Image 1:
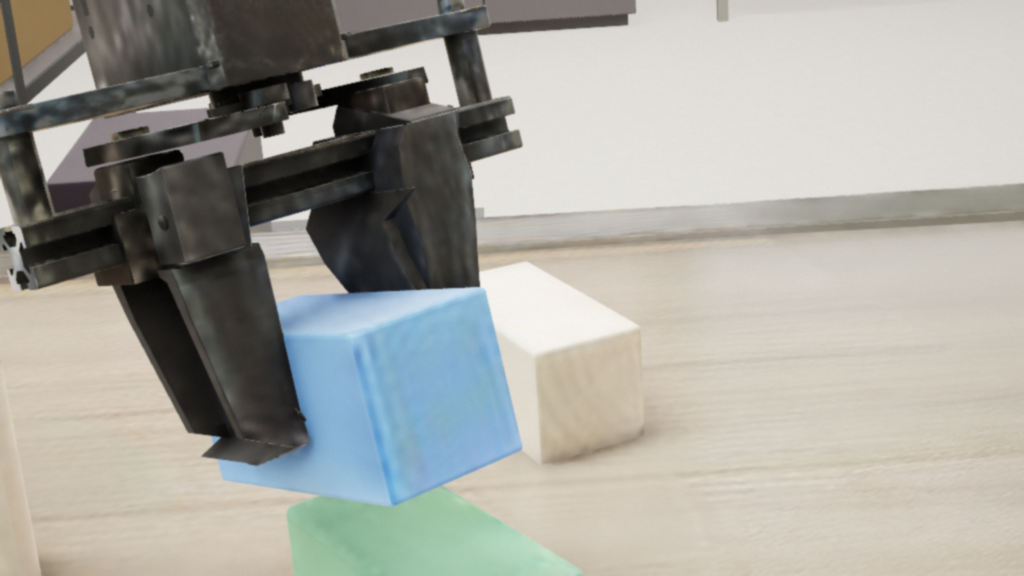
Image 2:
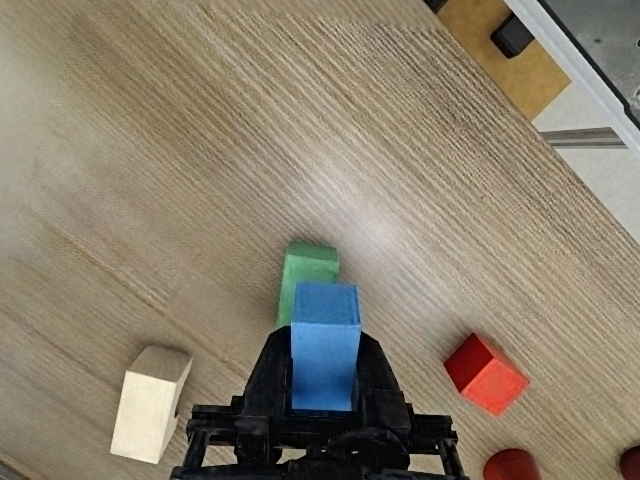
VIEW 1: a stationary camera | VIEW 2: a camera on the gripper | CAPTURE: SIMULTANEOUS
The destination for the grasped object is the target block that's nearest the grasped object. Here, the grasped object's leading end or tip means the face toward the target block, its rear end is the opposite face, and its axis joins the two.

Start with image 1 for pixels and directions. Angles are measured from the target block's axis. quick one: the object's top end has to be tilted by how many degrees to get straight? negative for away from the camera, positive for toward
+12.2°
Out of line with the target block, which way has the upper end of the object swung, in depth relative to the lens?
Away from the lens
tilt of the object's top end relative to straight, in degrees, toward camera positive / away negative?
-12.2°
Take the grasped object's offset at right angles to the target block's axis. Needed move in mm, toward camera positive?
-2.1 mm
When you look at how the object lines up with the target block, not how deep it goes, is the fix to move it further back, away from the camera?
Yes
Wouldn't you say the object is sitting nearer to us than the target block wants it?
Yes
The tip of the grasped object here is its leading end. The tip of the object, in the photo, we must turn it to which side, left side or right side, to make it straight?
left
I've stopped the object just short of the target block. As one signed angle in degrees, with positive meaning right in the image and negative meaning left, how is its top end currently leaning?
-8.1°
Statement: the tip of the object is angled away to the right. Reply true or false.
true
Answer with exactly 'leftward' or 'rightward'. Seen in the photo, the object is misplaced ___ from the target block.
leftward
